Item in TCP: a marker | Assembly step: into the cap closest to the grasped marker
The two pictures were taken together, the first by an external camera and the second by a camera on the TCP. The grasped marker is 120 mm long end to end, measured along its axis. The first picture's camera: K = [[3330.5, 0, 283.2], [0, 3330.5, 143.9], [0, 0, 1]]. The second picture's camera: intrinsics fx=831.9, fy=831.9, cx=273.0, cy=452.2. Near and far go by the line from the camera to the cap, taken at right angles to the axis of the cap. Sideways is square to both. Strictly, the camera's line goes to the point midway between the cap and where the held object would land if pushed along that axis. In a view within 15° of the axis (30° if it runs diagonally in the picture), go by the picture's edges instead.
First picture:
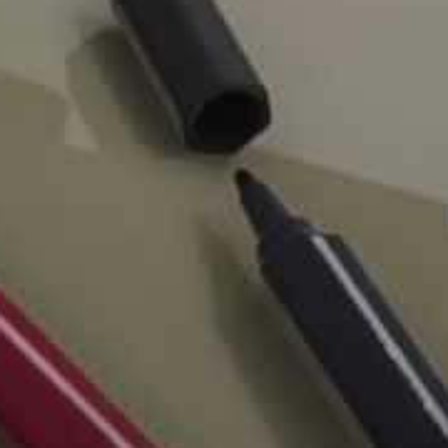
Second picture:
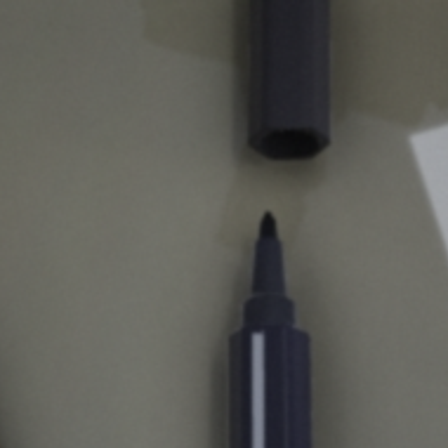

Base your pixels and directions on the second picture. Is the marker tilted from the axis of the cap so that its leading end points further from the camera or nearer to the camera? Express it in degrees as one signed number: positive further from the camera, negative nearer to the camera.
3
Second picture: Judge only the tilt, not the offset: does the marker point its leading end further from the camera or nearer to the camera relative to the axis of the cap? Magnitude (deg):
further, 3°
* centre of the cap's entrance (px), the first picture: [227, 119]
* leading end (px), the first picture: [237, 169]
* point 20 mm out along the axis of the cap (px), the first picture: [294, 235]
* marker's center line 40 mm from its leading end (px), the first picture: [393, 402]
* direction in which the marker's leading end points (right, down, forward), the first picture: [-0.40, -0.58, 0.71]
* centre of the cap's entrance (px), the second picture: [289, 144]
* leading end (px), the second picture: [268, 210]
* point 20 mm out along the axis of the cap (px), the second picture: [289, 285]
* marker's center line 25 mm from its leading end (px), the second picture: [269, 388]
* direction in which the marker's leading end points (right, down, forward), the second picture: [-0.01, -0.99, 0.16]
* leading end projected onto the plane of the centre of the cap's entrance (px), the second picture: [268, 143]
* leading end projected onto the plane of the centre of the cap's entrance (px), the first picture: [206, 115]
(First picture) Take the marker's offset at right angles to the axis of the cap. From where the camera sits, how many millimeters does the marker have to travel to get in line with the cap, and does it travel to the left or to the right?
2 mm, to the right
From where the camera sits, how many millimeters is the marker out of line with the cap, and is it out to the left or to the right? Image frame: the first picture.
2 mm, to the left
